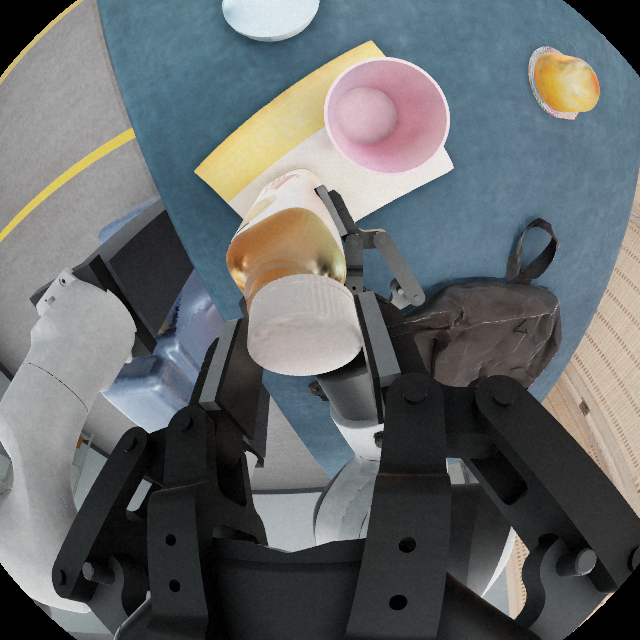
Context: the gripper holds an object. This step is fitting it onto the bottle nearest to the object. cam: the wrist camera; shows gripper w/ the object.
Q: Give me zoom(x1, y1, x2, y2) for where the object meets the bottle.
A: zoom(150, 130, 390, 370)
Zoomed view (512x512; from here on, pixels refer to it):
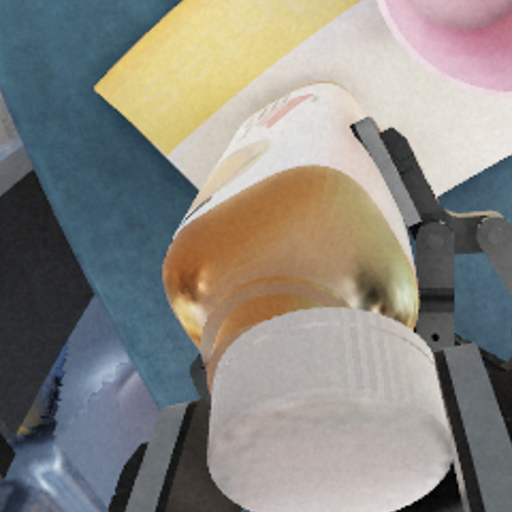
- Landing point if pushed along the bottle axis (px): (327, 327)
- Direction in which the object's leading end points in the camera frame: [-0.09, -0.80, 0.60]
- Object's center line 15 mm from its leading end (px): (331, 462)
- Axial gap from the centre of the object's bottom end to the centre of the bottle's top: 19 mm
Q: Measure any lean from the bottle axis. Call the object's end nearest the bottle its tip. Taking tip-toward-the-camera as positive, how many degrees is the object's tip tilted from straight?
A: 11.2 degrees
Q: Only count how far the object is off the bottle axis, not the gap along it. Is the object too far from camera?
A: No
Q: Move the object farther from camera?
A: Yes
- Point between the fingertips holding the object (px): (328, 440)
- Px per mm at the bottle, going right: 4.7
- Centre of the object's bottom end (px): (326, 388)
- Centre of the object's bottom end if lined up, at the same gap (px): (273, 447)
